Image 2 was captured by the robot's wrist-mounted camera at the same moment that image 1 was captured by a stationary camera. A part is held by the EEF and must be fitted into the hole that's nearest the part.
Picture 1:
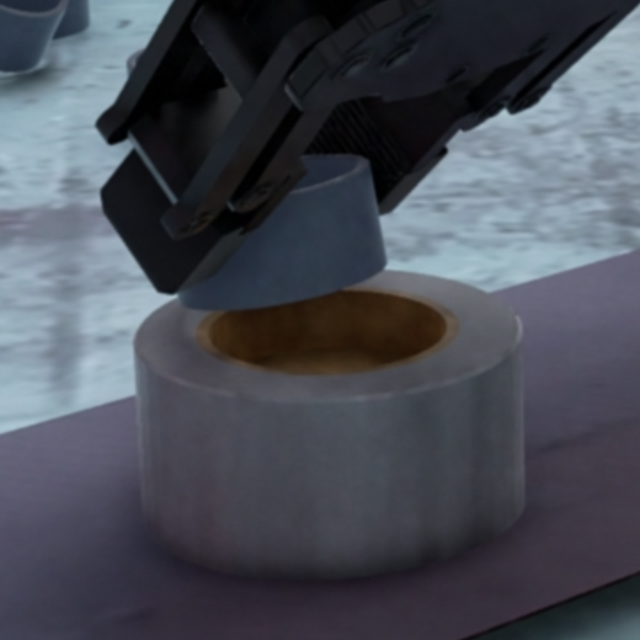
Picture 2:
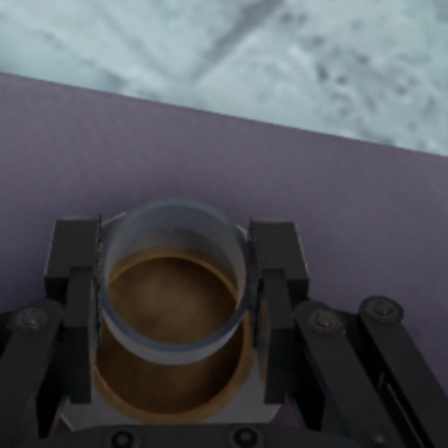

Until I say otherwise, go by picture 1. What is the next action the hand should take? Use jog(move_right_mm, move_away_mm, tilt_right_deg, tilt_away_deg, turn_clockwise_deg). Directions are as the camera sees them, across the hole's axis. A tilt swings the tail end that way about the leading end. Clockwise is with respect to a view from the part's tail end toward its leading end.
jog(5.9, -6.3, 8, -7, 0)
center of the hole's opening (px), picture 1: [327, 329]
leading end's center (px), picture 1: [282, 281]
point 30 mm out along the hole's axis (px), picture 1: [320, 119]
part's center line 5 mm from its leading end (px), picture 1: [276, 246]
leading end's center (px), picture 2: [173, 290]
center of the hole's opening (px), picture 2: [169, 334]
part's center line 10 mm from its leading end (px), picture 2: [174, 277]
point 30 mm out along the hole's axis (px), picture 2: [177, 334]
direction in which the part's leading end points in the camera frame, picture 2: [-0.05, 0.40, 0.91]
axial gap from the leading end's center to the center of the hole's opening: 5 mm
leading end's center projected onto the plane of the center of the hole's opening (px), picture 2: [171, 291]
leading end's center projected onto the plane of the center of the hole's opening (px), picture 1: [284, 315]

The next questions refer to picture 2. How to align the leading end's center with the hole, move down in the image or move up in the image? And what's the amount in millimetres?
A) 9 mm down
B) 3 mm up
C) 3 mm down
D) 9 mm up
A

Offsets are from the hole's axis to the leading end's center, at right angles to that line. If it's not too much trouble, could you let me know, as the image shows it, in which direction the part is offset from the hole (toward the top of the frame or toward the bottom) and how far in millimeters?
Toward the top of the frame, 9 mm

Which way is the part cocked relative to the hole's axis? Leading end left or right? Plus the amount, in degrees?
right, 1 degree
